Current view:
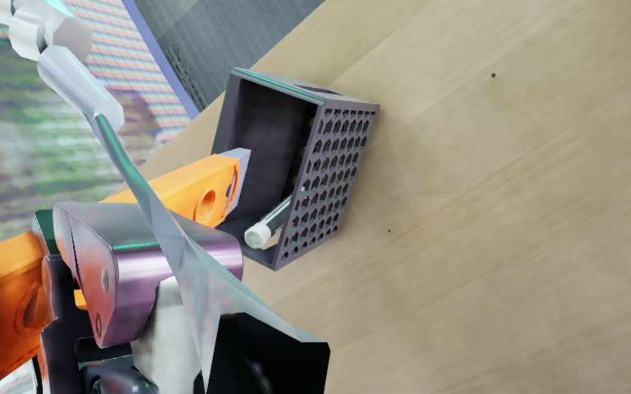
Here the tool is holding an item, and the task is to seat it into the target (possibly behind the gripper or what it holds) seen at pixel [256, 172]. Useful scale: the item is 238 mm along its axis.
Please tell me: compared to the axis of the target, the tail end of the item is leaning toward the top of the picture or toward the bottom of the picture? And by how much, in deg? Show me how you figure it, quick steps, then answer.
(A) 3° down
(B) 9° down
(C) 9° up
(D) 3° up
Leading end at (238, 176)
50 mm back along its center line: (205, 196)
If it were straight, that would be at (192, 185)
The difference has a component of 13.0 px toward the bottom of the picture
At about 1.69 px/mm, that's 13.0 / 1.69 = 7.7 mm
Its tail end leans asin(7.7 / 50) = 9° that way, so its leading end points toward the top of the picture
Answer: B
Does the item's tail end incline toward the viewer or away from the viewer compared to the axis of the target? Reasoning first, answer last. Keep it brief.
Leading end at (238, 176)
50 mm back along its center line: (205, 196)
If it were straight, that would be at (192, 185)
The difference has a component of 9.9 px toward the viewer
At about 1.36 px/mm, that's 9.9 / 1.36 = 7.3 mm
Its tail end leans asin(7.3 / 50) = 8° that way, so its leading end points away from the viewer
Answer: toward
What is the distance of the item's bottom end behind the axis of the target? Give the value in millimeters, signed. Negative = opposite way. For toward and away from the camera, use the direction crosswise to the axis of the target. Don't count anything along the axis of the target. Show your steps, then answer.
Leading end at (238, 176), target at (256, 172)
Gap along the axis ≈ 29.3 mm
Pushed straight in, it lands at (259, 172)
Its miss has a component of 3.3 px toward the viewer
Scale that way ≈ 1.16 px/mm
Offset = 3.3 / 1.16 = 2.8 mm
Answer: -2.8
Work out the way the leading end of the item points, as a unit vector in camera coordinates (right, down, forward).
[0.24, -0.27, 0.93]
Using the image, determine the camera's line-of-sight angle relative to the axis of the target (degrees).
31
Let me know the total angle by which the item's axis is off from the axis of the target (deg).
12
